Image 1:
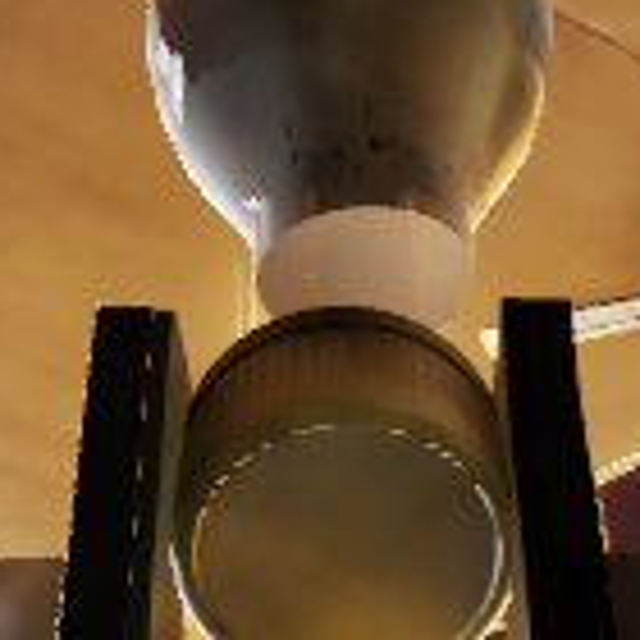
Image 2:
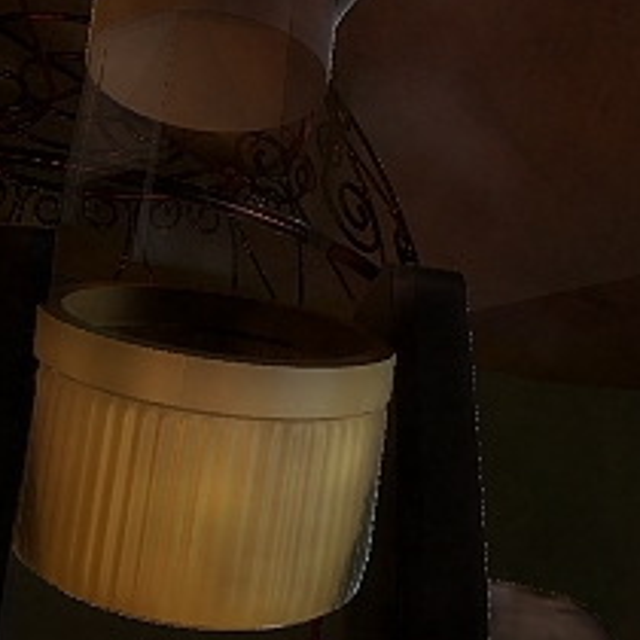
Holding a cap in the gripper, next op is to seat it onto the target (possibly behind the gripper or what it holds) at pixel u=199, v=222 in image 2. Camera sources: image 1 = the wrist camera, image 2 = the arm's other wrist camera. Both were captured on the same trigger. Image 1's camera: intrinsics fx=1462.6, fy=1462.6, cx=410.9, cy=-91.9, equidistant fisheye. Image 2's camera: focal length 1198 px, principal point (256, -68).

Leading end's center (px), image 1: (341, 456)
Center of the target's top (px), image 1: (362, 384)
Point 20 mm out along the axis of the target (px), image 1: (373, 545)
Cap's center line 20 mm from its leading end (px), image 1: (346, 558)
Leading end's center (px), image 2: (216, 319)
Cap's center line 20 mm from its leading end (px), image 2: (185, 548)
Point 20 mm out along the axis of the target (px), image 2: (173, 441)
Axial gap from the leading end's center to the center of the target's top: 9 mm
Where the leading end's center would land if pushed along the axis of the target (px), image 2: (226, 225)
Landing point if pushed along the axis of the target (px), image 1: (338, 385)

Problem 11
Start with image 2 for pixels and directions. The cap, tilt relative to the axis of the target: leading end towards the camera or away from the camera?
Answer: Towards

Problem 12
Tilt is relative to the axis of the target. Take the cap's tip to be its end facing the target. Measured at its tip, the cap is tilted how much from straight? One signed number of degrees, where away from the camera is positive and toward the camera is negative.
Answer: -29°

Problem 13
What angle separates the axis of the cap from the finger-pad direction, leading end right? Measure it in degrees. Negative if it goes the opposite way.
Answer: 1
